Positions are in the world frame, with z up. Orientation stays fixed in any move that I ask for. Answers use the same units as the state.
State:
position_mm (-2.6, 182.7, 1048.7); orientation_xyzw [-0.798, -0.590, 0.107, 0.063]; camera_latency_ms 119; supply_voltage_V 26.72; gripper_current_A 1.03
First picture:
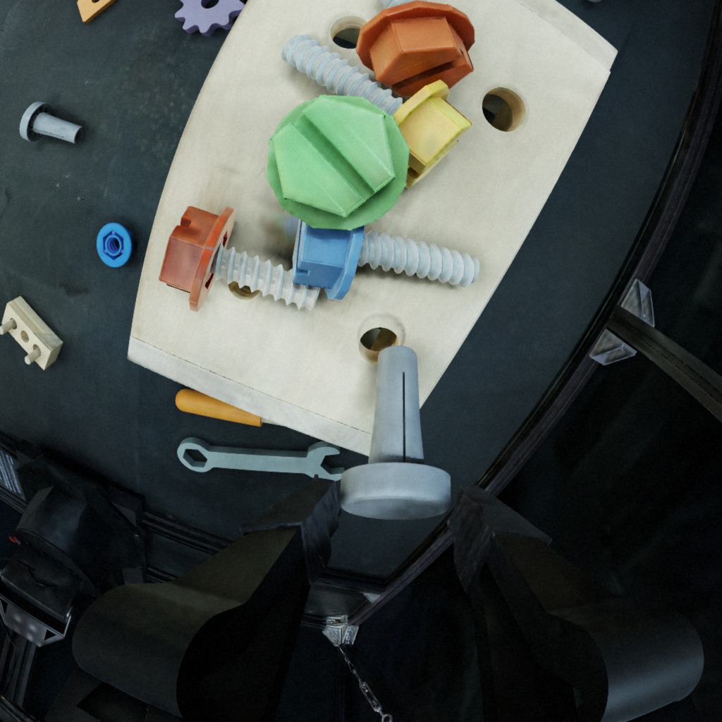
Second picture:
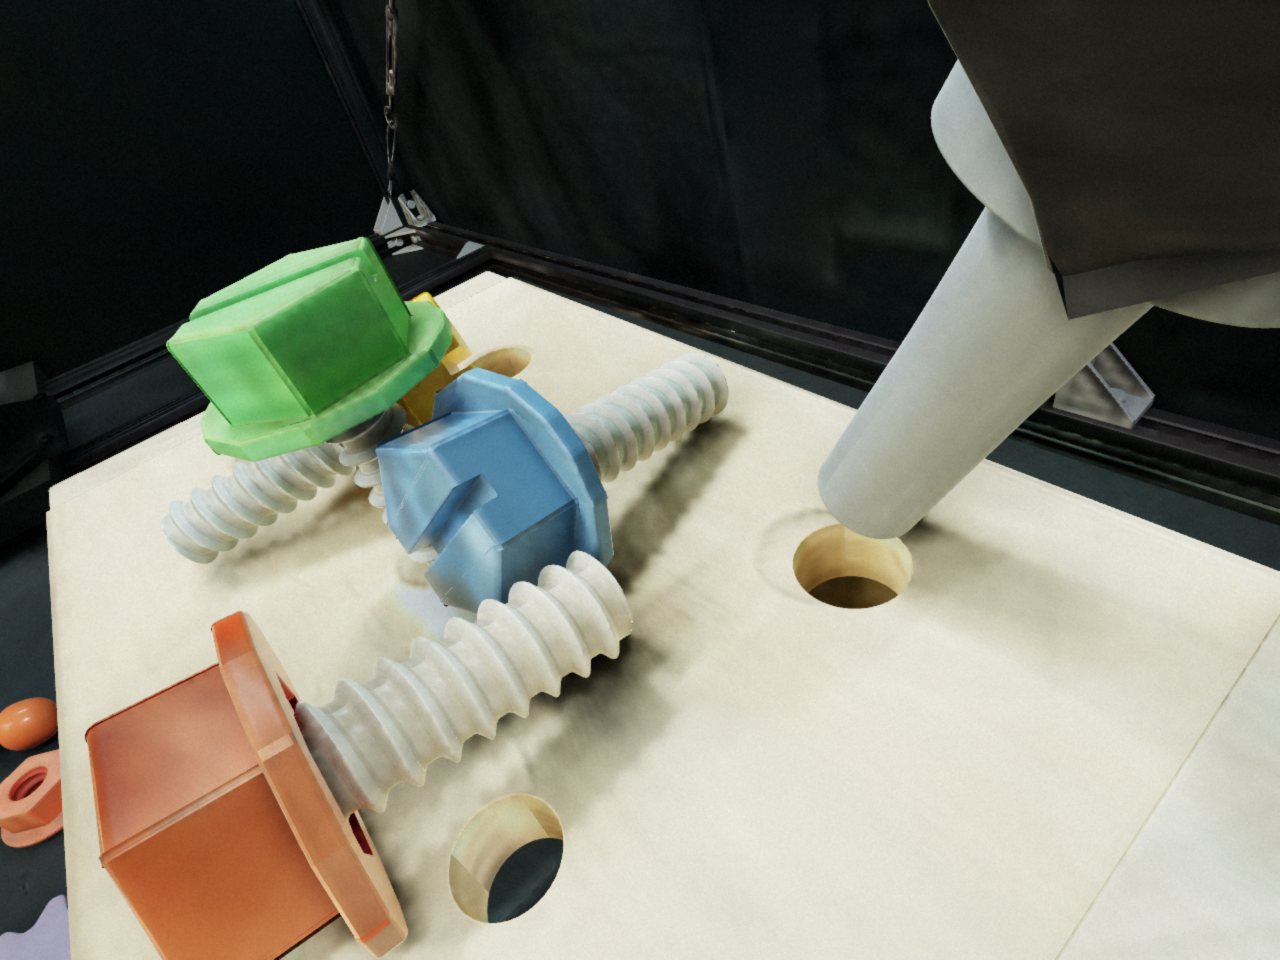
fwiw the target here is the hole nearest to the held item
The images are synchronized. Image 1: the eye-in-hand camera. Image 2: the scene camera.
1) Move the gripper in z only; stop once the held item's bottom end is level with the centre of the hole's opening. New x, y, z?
(-2.6, 182.7, 1041.7)
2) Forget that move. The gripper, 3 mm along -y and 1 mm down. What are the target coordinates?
(-2.6, 179.7, 1047.7)
